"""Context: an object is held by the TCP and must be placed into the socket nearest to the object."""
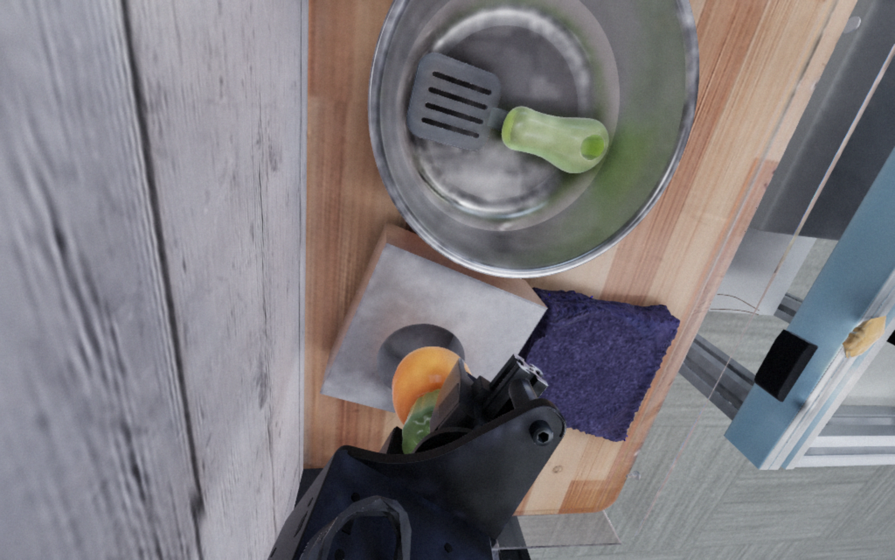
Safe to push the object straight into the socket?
No. Swing the object's back end 8° away from the viewer, pivoting on its leading end. Move the object 3.5 mm to the left and 9.3 mm toward the viewer. Then guide it straight in.
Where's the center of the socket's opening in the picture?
(421, 362)
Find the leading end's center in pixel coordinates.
(431, 378)
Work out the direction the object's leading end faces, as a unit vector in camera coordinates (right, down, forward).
[-0.14, -0.29, 0.95]
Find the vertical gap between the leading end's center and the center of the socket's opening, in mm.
1.9 mm
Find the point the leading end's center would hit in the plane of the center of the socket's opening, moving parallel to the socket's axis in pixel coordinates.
(430, 375)
